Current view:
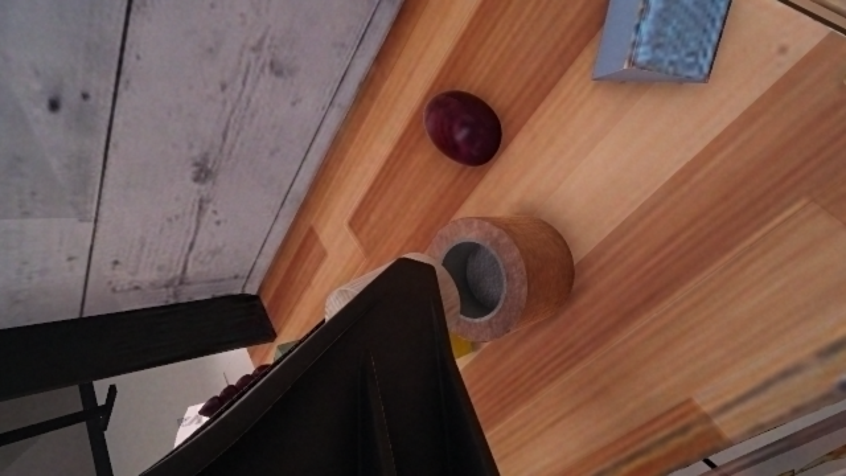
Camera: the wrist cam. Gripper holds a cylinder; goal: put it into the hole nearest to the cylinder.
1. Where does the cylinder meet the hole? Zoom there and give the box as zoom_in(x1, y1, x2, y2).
zoom_in(390, 190, 590, 390)
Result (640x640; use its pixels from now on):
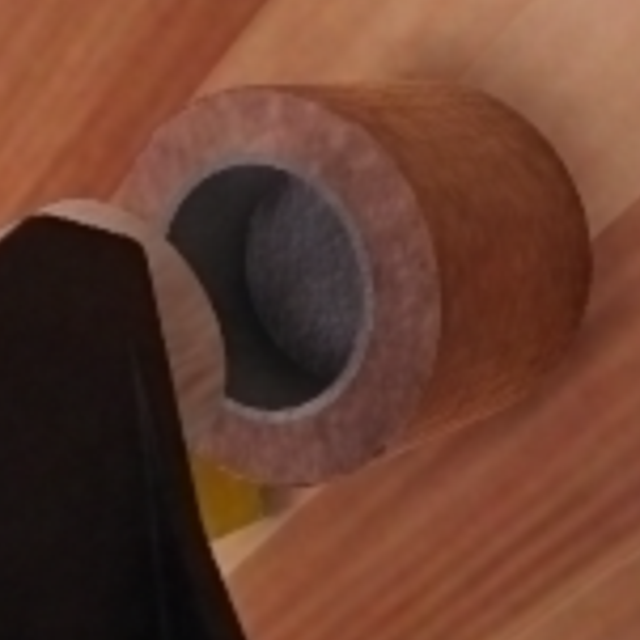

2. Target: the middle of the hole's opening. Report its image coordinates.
(255, 287)

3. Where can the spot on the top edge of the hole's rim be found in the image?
(227, 167)

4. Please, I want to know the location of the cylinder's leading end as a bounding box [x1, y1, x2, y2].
[10, 198, 228, 456]

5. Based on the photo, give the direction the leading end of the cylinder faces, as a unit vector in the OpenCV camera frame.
[0.62, -0.30, 0.72]

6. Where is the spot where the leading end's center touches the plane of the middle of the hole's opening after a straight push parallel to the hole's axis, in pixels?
(280, 291)

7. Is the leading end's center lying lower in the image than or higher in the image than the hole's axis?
Lower

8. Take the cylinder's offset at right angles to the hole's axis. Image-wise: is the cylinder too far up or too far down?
Too far down

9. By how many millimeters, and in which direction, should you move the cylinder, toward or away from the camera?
3.4 mm away from the camera

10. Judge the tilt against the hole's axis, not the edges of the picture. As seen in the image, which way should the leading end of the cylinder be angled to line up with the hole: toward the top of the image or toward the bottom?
bottom

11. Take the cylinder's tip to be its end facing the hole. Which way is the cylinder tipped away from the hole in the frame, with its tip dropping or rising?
rising

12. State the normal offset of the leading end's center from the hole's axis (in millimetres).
3.6
